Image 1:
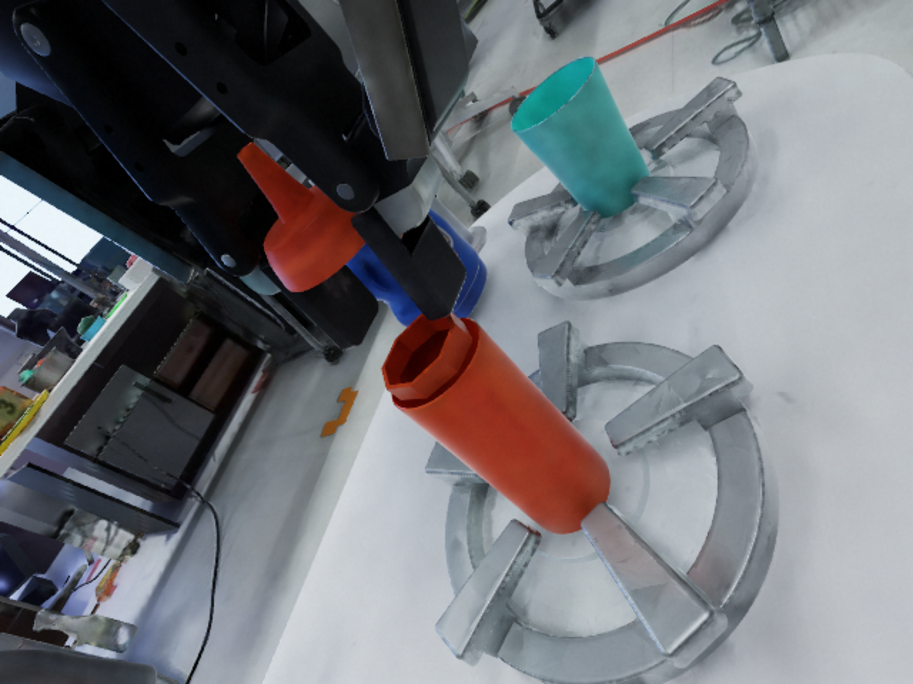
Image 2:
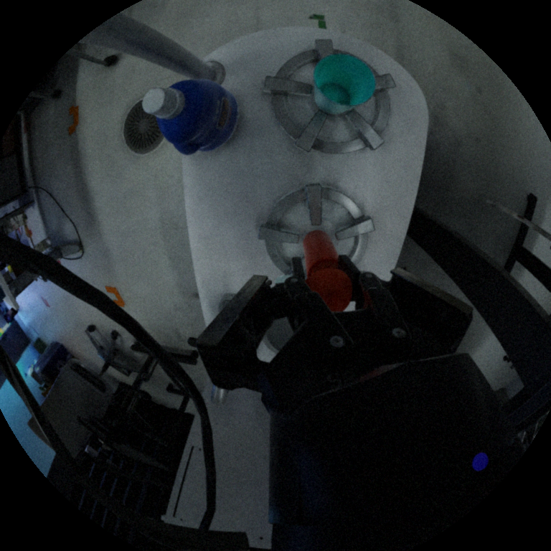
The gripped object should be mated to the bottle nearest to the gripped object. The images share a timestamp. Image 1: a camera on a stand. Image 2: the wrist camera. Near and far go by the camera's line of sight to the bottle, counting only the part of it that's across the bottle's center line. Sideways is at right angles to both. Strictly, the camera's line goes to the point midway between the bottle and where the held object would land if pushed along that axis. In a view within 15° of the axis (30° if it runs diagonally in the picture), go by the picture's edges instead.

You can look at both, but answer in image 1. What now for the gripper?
Tilt the gripped object's tail end 4° down in the image and 4° away from the camera, pivoting on its leading end. Shift the gripped object 7.5 mm down in the image and 13.6 mm toward the camera. Then guide it straight on.
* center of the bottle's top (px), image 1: (416, 347)
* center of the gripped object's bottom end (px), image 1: (334, 245)
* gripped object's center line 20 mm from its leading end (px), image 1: (278, 191)
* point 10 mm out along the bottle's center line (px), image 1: (391, 327)
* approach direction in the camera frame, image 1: [0.65, 0.56, 0.51]
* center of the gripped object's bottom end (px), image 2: (326, 289)
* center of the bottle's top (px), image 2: (327, 280)
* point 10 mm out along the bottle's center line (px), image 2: (328, 287)
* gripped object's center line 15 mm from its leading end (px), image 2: (330, 303)
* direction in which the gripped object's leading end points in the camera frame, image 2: [0.00, -0.55, 0.84]
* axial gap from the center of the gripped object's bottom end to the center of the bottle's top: 33.3 mm
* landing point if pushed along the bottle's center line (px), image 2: (322, 265)
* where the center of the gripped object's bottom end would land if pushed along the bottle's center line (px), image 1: (417, 315)
